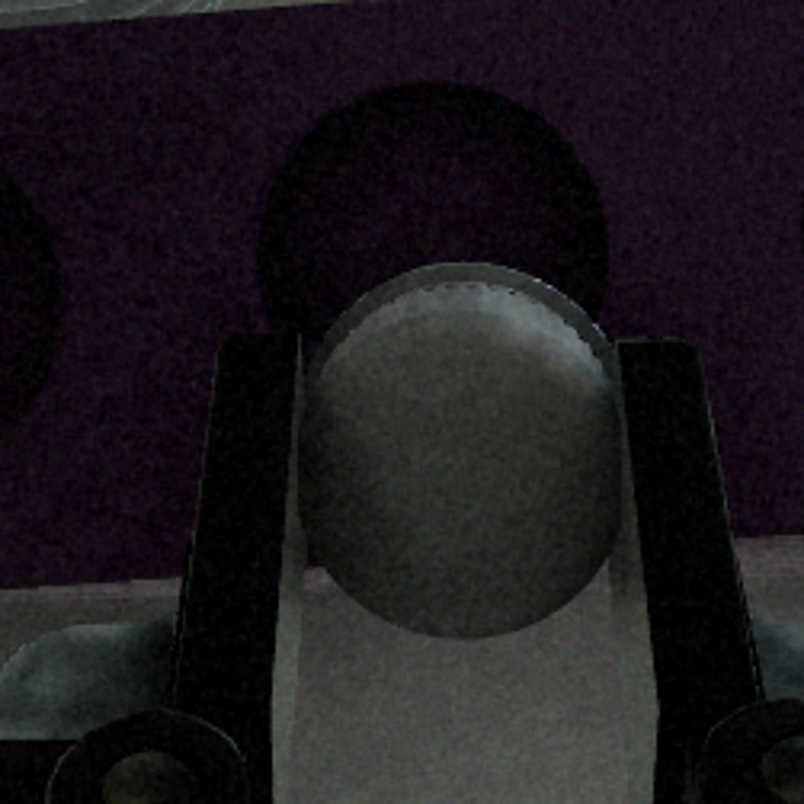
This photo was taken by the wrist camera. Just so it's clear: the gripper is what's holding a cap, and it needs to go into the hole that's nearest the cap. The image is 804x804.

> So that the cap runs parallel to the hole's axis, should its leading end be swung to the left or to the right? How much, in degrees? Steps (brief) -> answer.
Leading end at (464, 425)
10 mm back along its center line: (462, 457)
If it were straight, that would be at (462, 442)
The difference has a component of 0.2 px to the left
At about 12.94 px/mm, that's 0.2 / 12.94 = 0.0 mm
Its rear end leans asin(0.0 / 10) = 0° that way
Final answer: 0°

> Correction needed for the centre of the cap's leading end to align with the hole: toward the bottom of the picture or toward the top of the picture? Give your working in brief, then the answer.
Leading end at (464, 425), hole at (428, 264)
Gap along the axis ≈ 15.1 mm
Pushed straight in, it lands at (467, 402)
Its miss has a component of 138.2 px toward the bottom of the picture
Scale that way ≈ 11.26 px/mm
Offset = 138.2 / 11.26 = 12.3 mm
Final answer: up

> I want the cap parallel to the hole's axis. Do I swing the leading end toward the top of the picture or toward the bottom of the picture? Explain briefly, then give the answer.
Leading end at (464, 425)
10 mm back along its center line: (462, 457)
If it were straight, that would be at (462, 442)
The difference has a component of 14.7 px toward the bottom of the picture
At about 12.97 px/mm, that's 14.7 / 12.97 = 1.1 mm
Its rear end leans asin(1.1 / 10) = 6° that way, so its leading end points toward the top of the picture
Final answer: down
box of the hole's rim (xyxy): [244, 79, 614, 449]
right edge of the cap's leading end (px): (632, 426)
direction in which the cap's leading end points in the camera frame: [0.04, -0.10, 0.99]
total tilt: 6°
